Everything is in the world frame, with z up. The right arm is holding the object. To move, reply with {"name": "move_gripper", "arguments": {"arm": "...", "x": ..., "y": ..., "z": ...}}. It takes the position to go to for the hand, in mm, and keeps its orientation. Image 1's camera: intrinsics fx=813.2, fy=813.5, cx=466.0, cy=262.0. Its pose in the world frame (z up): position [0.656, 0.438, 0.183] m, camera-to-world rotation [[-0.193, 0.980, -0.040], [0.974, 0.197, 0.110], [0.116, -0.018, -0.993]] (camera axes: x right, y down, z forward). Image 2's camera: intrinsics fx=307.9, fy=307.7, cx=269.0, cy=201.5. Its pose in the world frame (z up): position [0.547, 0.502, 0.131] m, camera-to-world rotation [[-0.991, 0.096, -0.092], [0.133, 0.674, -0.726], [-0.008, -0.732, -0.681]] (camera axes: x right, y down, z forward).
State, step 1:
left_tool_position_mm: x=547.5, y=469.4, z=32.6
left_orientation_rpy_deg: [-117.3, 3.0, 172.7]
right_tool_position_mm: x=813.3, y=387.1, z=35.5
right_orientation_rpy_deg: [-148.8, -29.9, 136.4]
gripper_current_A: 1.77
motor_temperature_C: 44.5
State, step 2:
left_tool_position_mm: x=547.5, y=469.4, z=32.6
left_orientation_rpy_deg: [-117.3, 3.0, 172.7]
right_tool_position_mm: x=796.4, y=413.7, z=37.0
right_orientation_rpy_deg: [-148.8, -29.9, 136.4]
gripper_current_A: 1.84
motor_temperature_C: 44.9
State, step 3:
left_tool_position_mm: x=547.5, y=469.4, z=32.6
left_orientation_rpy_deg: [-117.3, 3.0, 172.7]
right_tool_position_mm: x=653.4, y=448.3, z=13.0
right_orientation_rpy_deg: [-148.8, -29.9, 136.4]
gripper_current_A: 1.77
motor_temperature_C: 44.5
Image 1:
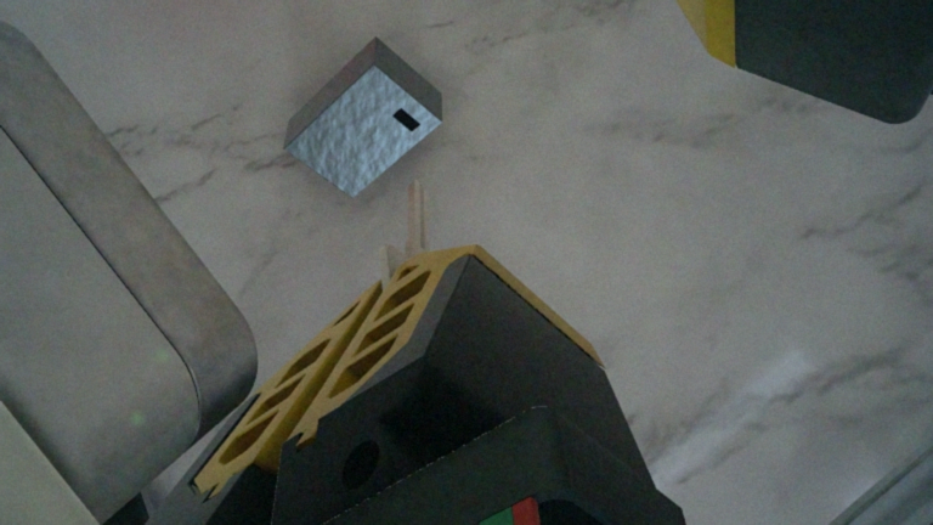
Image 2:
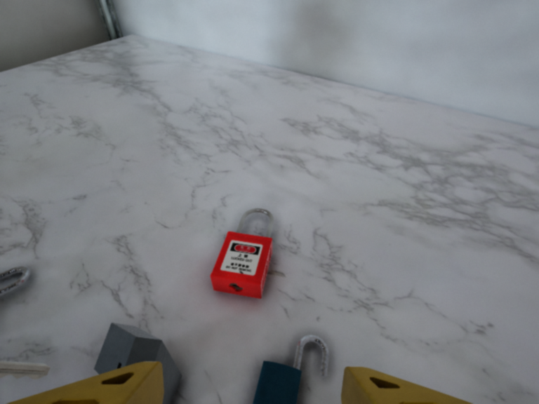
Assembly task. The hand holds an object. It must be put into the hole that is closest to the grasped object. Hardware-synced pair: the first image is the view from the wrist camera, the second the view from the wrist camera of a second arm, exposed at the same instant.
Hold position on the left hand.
{"name": "move_gripper", "arguments": {"arm": "left", "x": 547.5, "y": 469.4, "z": 32.6}}

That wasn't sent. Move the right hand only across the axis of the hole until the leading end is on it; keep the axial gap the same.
{"name": "move_gripper", "arguments": {"arm": "right", "x": 655.7, "y": 445.8, "z": 11.1}}

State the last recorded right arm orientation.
[-148.8, -29.9, 136.4]
